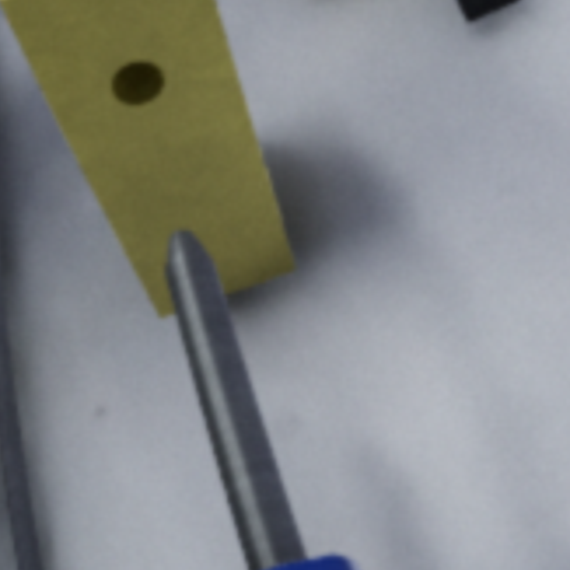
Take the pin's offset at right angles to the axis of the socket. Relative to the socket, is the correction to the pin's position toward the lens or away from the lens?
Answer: Toward the lens

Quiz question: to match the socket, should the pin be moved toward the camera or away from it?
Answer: Toward it

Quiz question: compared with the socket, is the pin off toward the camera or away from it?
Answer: Away from it

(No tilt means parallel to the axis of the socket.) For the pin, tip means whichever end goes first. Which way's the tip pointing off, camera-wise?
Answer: Toward the camera.

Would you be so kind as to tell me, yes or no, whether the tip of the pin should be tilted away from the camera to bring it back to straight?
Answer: Yes
